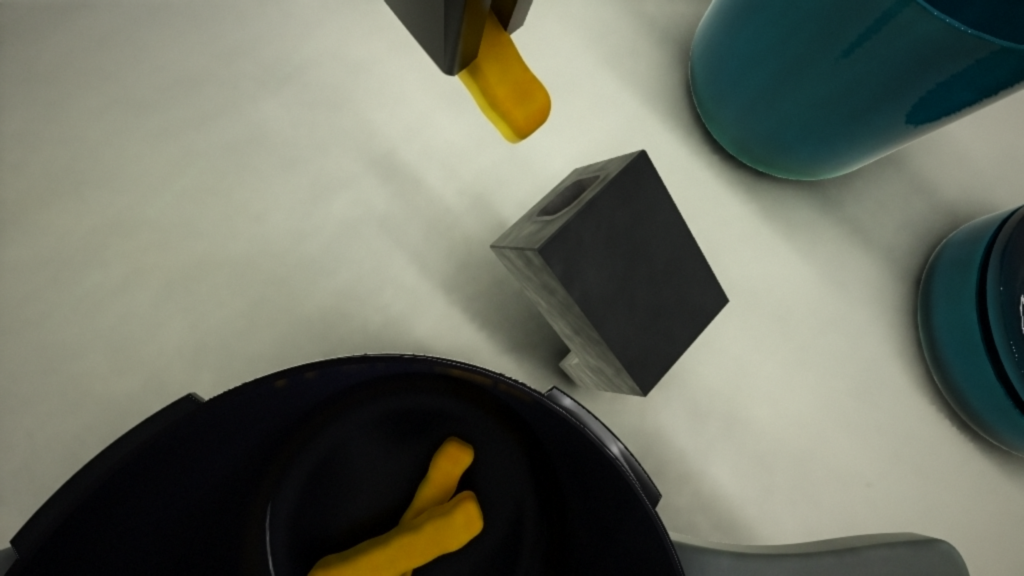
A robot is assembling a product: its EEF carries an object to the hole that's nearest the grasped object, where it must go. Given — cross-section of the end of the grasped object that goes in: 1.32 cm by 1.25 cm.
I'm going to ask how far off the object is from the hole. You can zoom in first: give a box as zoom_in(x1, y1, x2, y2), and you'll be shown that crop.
zoom_in(470, 0, 720, 250)
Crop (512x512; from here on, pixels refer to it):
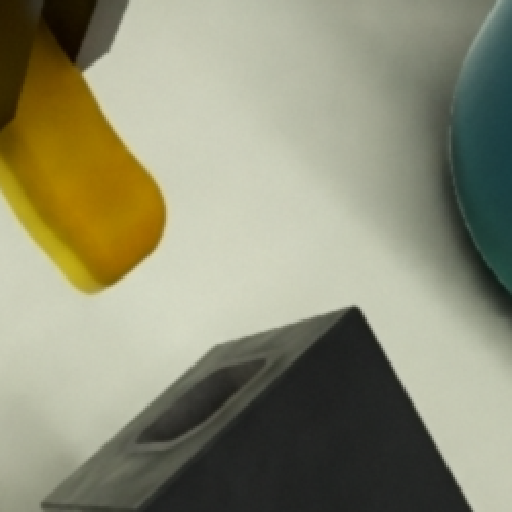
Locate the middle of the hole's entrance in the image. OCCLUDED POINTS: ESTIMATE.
(198, 402)
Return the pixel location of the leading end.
(128, 274)
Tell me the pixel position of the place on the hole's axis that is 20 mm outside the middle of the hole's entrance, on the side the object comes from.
(102, 259)
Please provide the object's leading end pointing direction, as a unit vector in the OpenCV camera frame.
[0.56, 0.74, 0.38]
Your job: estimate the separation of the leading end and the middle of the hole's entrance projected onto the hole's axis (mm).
16.9 mm
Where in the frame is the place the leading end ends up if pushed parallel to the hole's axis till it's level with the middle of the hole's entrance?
(207, 393)
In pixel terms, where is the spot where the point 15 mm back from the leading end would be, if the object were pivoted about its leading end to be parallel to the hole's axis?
(50, 155)
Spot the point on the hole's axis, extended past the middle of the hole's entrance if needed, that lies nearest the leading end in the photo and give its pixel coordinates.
(118, 283)
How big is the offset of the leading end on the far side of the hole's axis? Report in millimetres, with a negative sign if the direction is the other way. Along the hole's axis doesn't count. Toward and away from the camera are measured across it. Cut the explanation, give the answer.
1.1
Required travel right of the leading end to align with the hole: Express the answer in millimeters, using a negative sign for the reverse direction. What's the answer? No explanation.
-1.5
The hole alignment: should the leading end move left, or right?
Left
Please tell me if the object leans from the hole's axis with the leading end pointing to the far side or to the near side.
Far side
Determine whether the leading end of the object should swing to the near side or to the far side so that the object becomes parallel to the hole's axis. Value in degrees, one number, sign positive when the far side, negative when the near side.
-1.8
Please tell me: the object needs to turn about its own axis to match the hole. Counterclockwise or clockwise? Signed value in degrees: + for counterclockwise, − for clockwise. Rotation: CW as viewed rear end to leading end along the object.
8.7
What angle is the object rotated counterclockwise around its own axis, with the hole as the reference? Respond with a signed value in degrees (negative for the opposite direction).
-8.7
